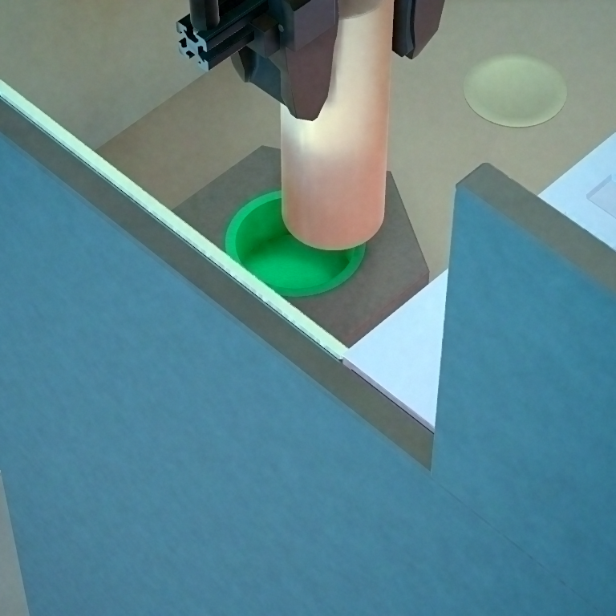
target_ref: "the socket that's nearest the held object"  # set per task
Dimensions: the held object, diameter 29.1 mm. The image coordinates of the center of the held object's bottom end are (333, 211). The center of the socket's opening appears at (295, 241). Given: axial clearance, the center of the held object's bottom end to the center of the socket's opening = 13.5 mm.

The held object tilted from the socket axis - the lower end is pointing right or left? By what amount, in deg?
0°

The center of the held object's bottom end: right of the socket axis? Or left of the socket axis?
right

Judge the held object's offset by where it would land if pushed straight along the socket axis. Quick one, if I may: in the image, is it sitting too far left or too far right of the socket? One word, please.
right

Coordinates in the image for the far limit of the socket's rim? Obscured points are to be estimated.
(296, 196)

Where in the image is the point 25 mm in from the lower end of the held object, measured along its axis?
(334, 151)

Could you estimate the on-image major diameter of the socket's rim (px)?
120

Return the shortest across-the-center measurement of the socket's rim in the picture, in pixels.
91

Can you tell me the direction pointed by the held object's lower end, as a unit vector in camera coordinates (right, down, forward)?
[0.00, 0.62, 0.78]

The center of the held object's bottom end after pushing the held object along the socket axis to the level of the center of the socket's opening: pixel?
(332, 241)
